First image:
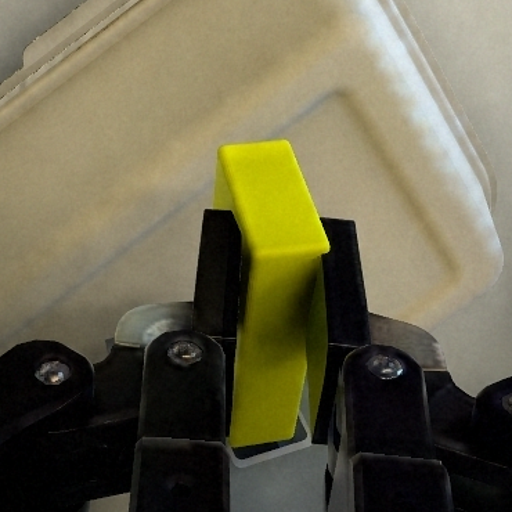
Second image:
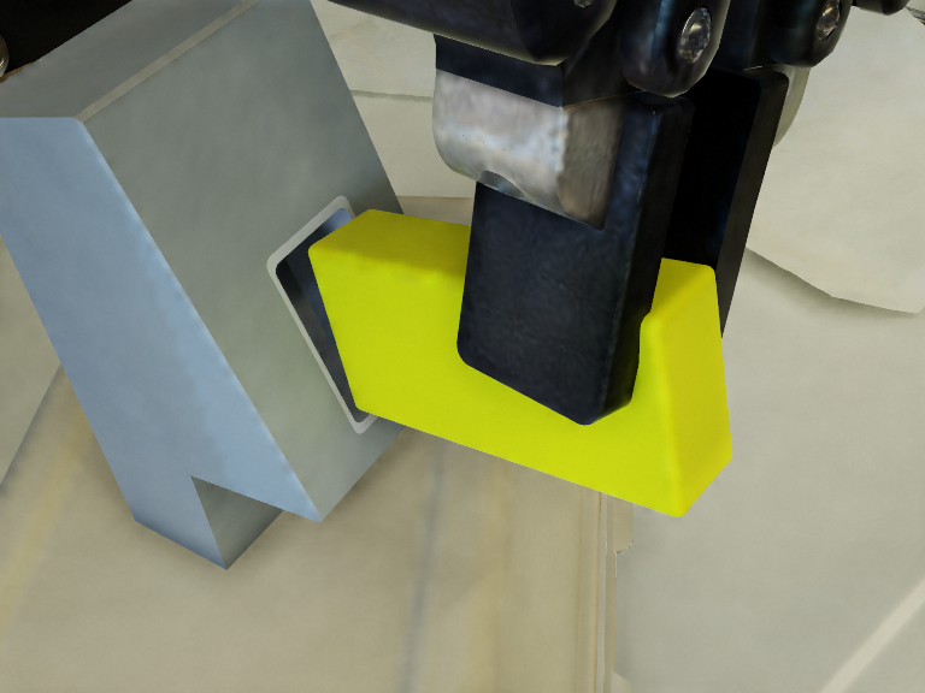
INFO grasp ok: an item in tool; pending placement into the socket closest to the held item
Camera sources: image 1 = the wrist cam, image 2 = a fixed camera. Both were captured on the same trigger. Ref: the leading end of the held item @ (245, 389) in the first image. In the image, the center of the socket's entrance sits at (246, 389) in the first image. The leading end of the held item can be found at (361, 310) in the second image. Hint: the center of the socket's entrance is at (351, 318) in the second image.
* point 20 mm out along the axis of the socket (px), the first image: (252, 335)
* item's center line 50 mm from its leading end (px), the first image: (267, 225)
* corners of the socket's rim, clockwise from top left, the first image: (186, 342), (254, 324), (309, 438), (237, 461)
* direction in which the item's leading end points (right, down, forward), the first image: [-0.07, 0.72, 0.69]
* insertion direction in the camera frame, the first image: [-0.05, 0.67, 0.74]
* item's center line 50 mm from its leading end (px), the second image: (639, 381)
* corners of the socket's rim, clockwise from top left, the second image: (272, 268), (344, 203), (418, 360), (358, 426)
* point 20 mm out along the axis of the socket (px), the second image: (447, 334)
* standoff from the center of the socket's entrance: 2.3 mm
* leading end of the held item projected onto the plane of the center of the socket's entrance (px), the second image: (351, 308)
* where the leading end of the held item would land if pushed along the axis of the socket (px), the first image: (245, 395)
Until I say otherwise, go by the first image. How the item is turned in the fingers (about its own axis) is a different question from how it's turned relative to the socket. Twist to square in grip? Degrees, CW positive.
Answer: +15°
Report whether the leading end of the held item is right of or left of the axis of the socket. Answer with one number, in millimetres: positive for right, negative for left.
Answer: 0.0
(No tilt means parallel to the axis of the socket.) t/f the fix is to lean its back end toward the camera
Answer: true
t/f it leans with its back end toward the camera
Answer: false
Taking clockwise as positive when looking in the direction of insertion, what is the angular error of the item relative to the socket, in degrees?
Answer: 9°
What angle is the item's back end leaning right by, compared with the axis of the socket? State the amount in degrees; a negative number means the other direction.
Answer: 0
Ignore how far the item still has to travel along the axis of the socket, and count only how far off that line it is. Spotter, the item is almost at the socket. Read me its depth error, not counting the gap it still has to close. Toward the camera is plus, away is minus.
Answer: +1.5 mm
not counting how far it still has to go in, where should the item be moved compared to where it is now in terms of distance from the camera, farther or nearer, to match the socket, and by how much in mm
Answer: farther, 1.5 mm
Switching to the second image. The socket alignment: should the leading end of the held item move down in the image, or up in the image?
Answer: down
